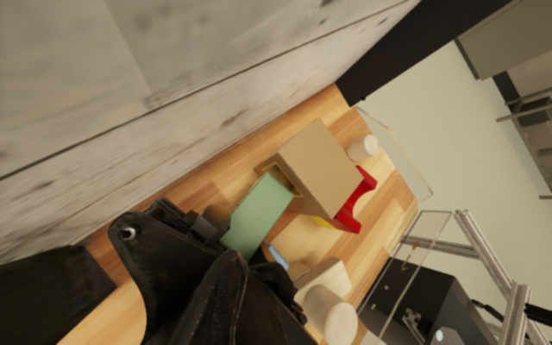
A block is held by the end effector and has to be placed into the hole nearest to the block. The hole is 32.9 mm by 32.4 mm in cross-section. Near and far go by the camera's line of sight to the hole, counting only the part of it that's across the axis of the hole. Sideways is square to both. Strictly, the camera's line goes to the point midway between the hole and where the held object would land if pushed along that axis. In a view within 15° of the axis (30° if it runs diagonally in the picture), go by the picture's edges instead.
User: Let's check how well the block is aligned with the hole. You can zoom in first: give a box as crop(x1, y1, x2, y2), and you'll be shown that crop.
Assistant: crop(180, 110, 340, 270)
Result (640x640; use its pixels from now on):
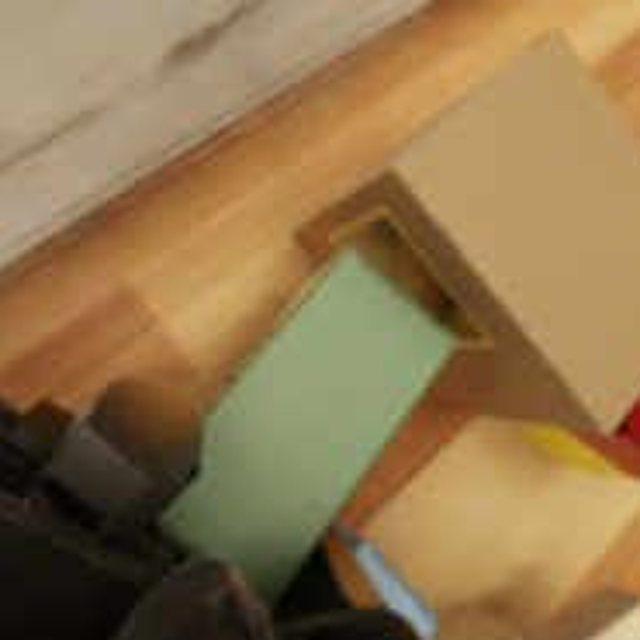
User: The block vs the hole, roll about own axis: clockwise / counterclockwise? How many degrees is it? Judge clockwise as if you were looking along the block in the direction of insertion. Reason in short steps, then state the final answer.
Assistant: Across its leading end, its midline runs from (333, 256) to (436, 346)
Matched to the hole, that would run from (335, 254) to (433, 347)
So it's rolled about 6° counterclockwise
So: 6° counterclockwise
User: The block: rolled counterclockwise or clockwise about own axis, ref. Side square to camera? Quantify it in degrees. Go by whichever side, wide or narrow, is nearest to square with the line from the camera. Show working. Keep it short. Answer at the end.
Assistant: Across its leading end, its midline runs from (333, 256) to (436, 346)
Square to the camera, that would run from (331, 258) to (439, 345)
So it's rolled about 8° clockwise
So: 8° clockwise
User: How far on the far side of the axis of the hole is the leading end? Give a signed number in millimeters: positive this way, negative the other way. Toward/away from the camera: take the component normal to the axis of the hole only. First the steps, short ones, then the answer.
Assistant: Leading end at (385, 301), hole at (404, 285)
Gap along the axis ≈ 6.8 mm
Pushed straight in, it lands at (406, 281)
Its miss has a component of 4.4 px closer to the camera
Scale that way ≈ 1.66 px/mm
Offset = 4.4 / 1.66 = 2.7 mm
So: -2.7
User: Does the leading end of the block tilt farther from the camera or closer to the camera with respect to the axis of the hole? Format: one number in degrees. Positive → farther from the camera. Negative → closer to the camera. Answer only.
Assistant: 0
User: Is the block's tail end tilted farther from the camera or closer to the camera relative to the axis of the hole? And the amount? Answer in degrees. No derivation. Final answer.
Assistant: 0°
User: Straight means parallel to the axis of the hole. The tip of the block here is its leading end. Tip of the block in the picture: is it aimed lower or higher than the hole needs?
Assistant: higher
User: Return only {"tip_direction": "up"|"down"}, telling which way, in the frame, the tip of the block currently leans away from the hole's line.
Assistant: {"tip_direction": "up"}
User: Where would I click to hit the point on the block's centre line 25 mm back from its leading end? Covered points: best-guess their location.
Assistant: (312, 393)
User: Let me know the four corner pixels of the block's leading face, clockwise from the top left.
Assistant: (318, 269), (352, 239), (463, 339), (412, 352)
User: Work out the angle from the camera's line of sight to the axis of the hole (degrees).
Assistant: 69
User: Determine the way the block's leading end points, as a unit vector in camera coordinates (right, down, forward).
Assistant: [0.59, -0.71, 0.38]
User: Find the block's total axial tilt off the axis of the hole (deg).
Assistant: 7
